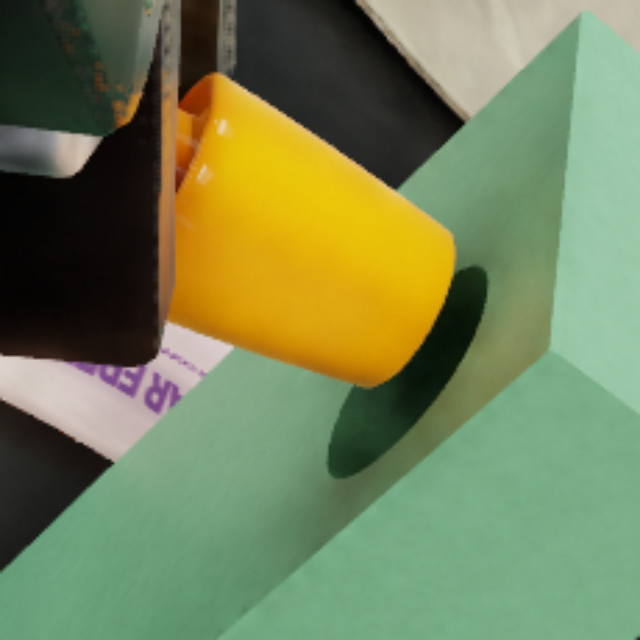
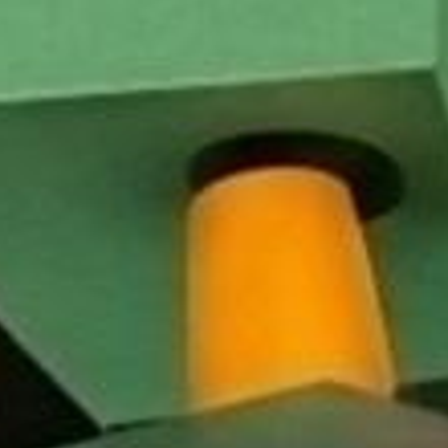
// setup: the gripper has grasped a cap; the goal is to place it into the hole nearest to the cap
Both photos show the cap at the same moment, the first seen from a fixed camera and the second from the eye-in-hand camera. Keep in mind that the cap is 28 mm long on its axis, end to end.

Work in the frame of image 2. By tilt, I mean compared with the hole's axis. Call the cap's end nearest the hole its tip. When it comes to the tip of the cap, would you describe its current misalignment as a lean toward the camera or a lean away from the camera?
Toward
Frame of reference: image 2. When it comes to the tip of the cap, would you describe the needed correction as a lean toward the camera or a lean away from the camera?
Away
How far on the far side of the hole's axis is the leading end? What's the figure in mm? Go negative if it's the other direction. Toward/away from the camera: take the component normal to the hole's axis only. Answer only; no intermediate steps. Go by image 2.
-3.3
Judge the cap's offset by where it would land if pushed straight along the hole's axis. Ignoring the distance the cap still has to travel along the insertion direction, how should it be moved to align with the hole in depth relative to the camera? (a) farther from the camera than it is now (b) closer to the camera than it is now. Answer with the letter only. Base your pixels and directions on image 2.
a
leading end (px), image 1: [407, 309]
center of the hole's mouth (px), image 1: [407, 369]
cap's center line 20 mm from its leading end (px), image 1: [193, 198]
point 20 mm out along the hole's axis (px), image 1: [212, 232]
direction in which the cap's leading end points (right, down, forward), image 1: [0.74, 0.46, 0.48]
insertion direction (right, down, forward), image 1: [0.70, 0.59, 0.40]
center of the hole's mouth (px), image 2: [296, 182]
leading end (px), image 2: [269, 198]
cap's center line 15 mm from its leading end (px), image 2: [287, 351]
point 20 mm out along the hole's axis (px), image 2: [288, 380]
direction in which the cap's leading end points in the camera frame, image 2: [-0.11, -0.95, 0.30]
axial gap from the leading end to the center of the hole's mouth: 3.4 mm
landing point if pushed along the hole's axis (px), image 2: [270, 165]
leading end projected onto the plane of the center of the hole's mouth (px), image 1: [438, 331]
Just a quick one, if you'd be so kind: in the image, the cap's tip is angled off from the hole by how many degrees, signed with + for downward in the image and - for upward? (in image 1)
-8°
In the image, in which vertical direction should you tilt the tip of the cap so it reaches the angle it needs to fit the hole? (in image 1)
Down
